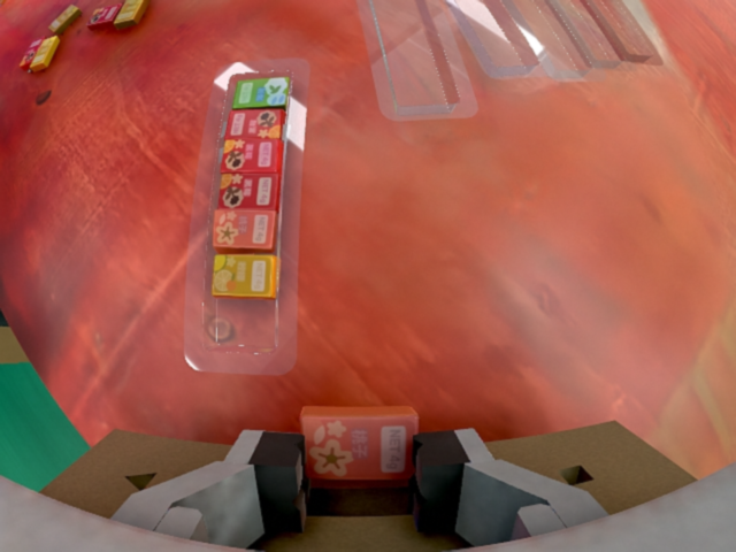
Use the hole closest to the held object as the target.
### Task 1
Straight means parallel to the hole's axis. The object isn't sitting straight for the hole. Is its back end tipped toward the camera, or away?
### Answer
Away
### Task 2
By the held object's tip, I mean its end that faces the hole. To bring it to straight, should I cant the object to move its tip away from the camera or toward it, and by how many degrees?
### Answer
Tip away from the camera, 5°
